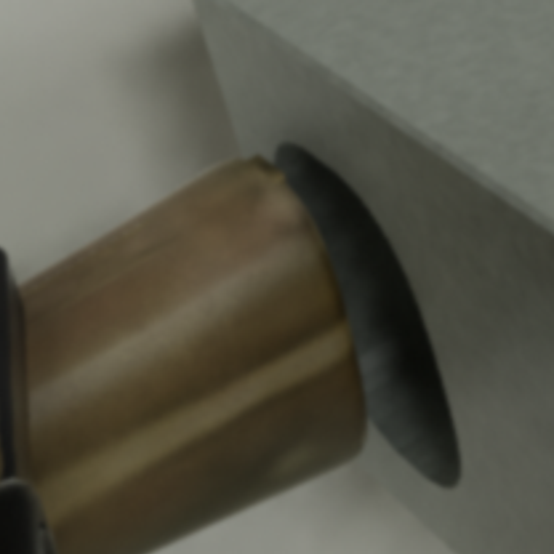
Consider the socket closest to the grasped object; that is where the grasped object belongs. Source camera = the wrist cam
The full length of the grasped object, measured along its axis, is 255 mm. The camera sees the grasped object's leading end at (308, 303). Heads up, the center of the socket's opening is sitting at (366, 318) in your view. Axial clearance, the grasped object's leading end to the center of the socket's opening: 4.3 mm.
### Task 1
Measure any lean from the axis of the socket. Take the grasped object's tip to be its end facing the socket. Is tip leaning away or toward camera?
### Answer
away
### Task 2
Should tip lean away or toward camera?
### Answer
toward
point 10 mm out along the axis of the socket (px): (278, 371)
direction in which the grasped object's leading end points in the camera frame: [0.80, -0.37, 0.46]
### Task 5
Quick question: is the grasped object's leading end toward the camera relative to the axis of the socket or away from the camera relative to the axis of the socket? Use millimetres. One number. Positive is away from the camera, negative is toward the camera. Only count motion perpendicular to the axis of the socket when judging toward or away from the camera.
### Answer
0.1
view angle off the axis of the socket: 73°
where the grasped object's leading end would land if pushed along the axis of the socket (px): (345, 282)
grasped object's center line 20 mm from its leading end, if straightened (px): (125, 411)
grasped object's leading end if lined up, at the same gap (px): (329, 340)
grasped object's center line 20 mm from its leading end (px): (122, 400)
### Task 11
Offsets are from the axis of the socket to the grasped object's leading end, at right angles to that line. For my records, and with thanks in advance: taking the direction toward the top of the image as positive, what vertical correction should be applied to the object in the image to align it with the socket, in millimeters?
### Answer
-4.1 mm
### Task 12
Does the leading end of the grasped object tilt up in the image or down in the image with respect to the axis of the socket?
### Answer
down
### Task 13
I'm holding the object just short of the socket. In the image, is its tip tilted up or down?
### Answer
Down
